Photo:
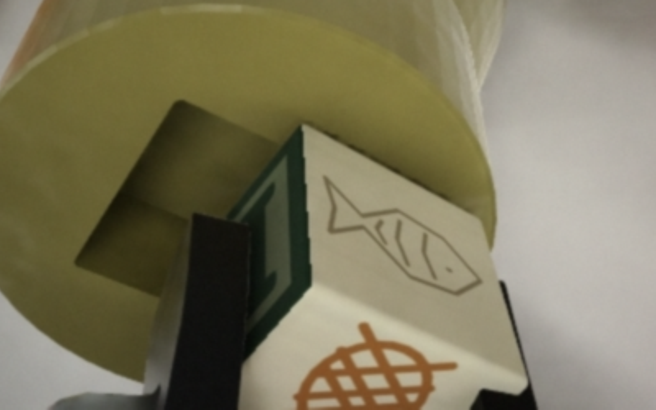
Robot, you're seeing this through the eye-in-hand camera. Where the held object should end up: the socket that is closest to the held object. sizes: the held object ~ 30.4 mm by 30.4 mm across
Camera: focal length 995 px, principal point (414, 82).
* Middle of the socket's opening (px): (235, 233)
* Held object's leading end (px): (330, 245)
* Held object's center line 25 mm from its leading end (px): (341, 385)
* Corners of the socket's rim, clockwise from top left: (176, 96), (404, 201), (284, 345), (71, 264)
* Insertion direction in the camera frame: [-0.04, -0.57, 0.82]
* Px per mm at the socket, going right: 7.0
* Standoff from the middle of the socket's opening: 7 mm
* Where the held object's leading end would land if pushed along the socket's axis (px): (331, 213)
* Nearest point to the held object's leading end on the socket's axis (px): (230, 265)

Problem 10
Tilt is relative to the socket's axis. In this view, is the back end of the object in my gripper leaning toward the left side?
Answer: No

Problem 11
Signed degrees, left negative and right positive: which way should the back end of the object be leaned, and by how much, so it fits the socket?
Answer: -4°

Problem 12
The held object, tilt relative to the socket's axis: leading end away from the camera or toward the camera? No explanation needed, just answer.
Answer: Away

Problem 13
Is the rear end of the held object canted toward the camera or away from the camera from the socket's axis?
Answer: Toward

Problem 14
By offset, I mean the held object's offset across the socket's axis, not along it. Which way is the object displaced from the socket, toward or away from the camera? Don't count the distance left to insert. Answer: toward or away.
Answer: toward

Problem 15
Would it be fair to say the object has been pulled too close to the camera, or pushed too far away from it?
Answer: pulled

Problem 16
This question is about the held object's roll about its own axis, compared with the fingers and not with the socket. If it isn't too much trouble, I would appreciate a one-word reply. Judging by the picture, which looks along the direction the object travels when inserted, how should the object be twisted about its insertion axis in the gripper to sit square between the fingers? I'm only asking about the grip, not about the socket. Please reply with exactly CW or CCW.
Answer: CCW

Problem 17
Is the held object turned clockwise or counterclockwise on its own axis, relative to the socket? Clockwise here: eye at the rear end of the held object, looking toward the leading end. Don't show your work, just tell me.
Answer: Clockwise
